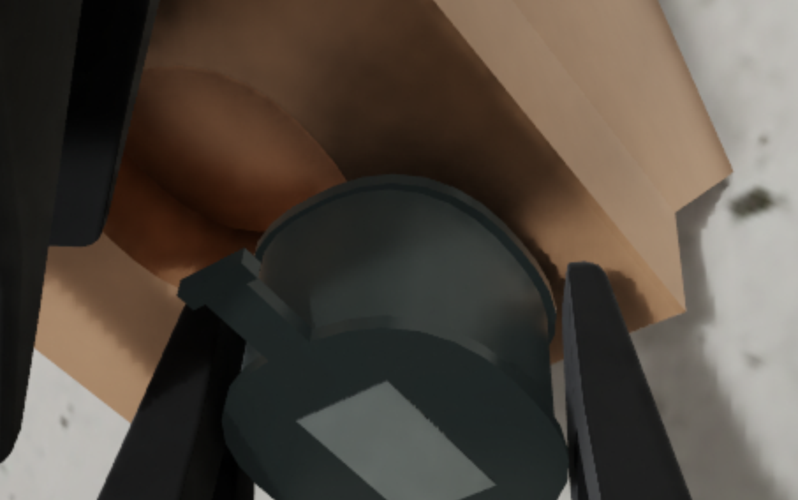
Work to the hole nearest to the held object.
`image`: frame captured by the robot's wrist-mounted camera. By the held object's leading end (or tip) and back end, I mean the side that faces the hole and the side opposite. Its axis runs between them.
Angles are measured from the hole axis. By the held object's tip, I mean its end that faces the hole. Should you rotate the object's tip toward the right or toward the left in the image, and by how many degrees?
Toward the right, 3°
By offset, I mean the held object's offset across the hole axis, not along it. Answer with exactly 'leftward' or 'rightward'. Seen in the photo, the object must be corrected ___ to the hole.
leftward
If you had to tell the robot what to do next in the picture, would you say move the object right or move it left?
I'd say move it left.
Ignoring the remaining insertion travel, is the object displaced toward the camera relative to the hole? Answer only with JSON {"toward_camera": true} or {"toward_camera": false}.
{"toward_camera": false}
